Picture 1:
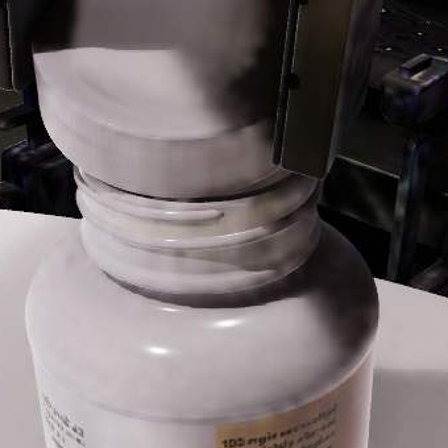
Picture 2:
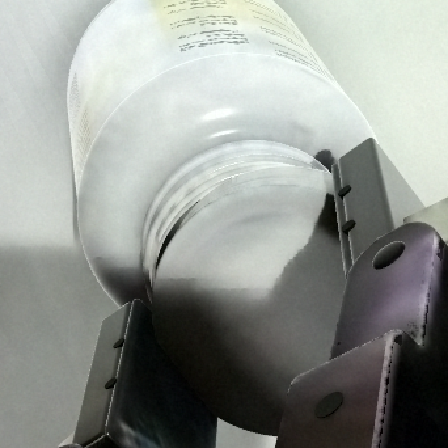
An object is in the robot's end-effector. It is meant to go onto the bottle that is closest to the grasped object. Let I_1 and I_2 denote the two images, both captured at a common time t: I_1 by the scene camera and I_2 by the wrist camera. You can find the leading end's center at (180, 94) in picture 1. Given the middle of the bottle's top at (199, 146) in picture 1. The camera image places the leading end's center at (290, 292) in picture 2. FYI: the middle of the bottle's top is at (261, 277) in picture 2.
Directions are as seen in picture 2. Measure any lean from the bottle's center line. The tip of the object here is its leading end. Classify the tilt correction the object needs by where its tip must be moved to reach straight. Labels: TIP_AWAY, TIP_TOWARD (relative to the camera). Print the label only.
TIP_TOWARD
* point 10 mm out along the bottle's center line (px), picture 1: (196, 80)
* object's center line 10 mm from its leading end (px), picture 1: (178, 39)
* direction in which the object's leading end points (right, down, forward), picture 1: [-0.07, 0.53, 0.84]
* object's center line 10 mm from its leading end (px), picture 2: (282, 313)
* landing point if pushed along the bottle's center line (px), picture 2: (281, 271)
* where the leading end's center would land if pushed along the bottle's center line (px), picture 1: (182, 139)
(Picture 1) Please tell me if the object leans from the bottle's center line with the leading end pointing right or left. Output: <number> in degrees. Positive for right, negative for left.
-1
